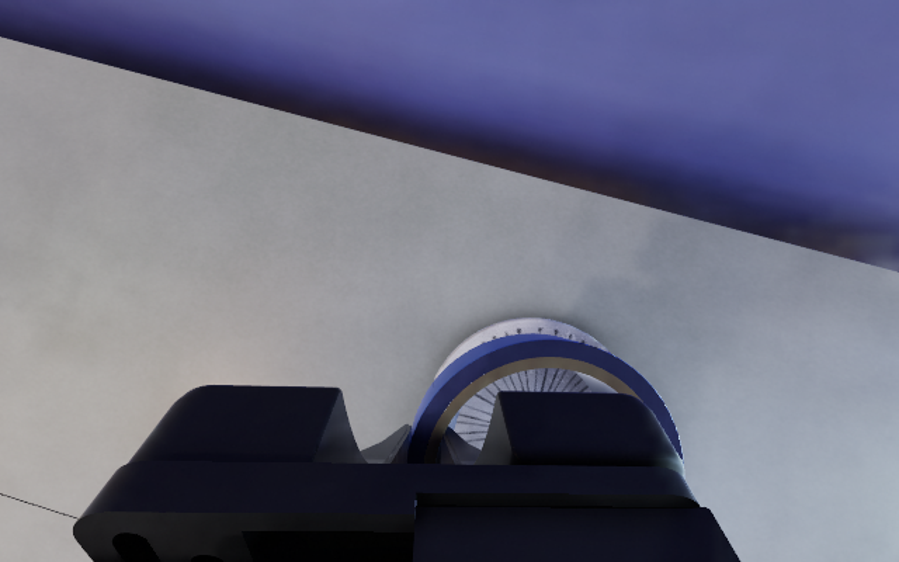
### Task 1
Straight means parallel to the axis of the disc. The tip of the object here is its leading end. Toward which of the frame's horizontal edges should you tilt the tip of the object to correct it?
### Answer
Toward the bottom edge
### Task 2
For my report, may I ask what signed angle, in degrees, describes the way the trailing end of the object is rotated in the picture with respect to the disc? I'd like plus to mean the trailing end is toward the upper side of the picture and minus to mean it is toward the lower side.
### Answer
-5°
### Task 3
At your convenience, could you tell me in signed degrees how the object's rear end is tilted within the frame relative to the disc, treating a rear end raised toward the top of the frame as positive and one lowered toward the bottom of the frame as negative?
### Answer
-5°
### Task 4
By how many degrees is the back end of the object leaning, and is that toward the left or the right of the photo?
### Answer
4°, toward the right.
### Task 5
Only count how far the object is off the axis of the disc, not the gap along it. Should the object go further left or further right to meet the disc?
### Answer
right
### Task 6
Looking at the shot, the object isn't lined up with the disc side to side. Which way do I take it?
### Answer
Right
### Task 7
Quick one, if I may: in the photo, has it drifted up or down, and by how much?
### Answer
Down, 3.1 mm
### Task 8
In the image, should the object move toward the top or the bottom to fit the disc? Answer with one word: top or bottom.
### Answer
top
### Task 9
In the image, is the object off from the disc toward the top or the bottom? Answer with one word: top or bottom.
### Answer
bottom
